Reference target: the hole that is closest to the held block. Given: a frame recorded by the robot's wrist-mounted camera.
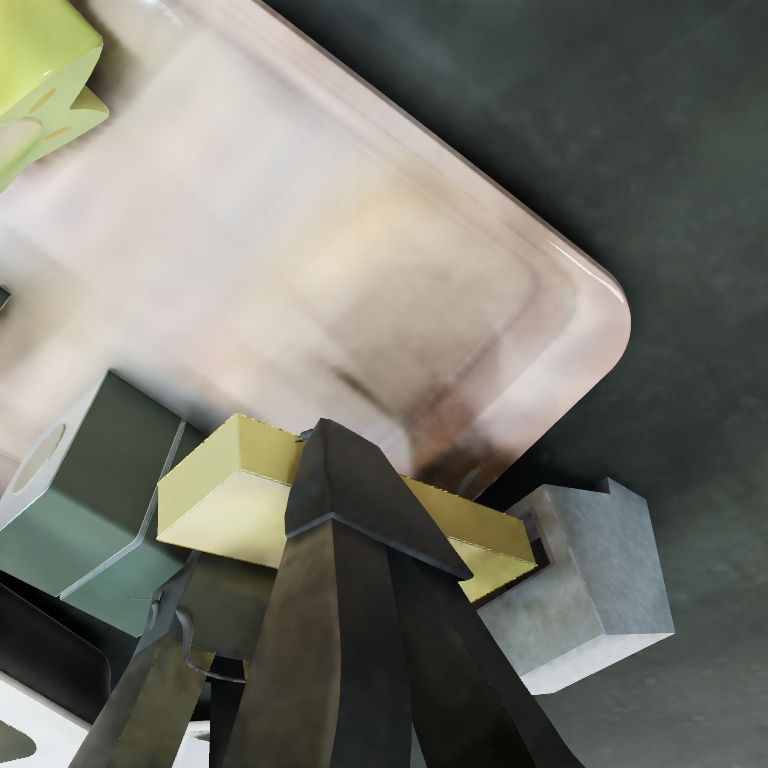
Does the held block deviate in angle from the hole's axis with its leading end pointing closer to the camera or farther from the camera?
farther

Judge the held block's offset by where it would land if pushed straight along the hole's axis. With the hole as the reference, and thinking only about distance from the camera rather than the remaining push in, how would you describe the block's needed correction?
Further from the camera

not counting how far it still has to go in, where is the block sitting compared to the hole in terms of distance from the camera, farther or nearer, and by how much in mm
nearer, 2.0 mm

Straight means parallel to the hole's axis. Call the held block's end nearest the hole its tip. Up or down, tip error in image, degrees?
Down 9°

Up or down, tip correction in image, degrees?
Up 9°

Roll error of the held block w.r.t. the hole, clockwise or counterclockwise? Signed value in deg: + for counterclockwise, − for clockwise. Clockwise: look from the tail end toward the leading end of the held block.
0

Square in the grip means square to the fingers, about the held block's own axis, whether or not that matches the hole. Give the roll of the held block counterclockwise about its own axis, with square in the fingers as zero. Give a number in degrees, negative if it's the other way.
+1

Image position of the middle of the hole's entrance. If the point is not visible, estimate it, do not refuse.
(500, 563)

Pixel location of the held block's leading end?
(489, 566)

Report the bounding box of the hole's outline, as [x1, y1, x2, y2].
[456, 512, 550, 612]

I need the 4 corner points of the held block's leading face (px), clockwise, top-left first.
(445, 567), (524, 519), (539, 566), (456, 612)

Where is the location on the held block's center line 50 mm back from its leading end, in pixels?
(318, 514)

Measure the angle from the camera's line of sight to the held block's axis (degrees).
41°

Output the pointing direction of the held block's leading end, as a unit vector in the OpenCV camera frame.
[0.72, 0.33, 0.61]

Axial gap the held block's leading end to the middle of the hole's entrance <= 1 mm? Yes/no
no

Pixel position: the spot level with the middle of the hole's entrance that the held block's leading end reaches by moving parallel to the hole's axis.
(507, 567)
